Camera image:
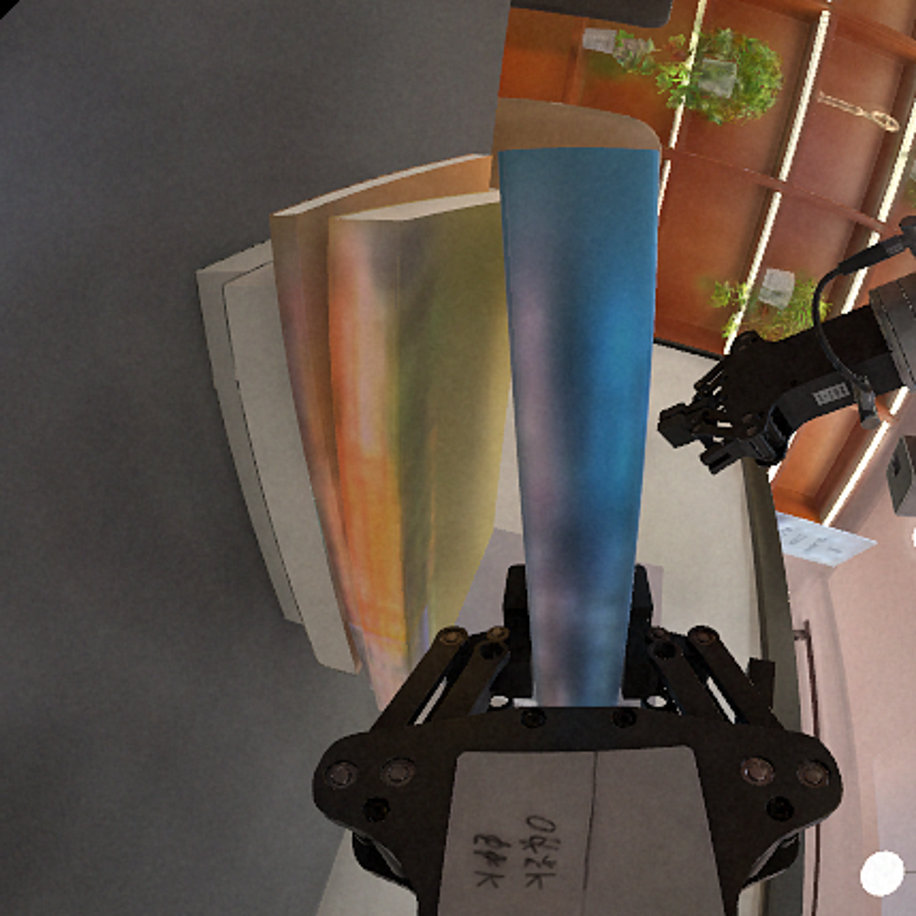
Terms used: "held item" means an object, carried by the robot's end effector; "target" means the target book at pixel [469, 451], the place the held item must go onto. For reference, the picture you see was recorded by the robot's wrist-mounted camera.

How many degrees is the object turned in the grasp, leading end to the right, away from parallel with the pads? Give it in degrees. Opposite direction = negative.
-90
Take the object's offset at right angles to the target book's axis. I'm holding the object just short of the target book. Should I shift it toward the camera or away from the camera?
I should shift it away from the camera.
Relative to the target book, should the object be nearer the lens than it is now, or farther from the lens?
Farther
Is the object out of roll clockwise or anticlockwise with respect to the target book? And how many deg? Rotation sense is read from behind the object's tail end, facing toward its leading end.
clockwise, 1°
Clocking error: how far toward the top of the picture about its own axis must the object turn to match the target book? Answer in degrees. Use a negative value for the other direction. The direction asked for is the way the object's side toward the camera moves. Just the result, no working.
-1
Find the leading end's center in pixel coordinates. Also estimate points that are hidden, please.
(547, 512)
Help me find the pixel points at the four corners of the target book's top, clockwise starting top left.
(403, 218), (536, 195), (493, 531), (416, 722)
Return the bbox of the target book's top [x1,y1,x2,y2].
[403, 195, 536, 722]
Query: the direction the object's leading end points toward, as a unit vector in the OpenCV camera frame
[-1.00, 0.00, 0.05]
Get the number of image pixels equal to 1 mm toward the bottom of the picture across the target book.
2.3
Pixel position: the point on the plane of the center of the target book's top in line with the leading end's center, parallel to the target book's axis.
(439, 488)
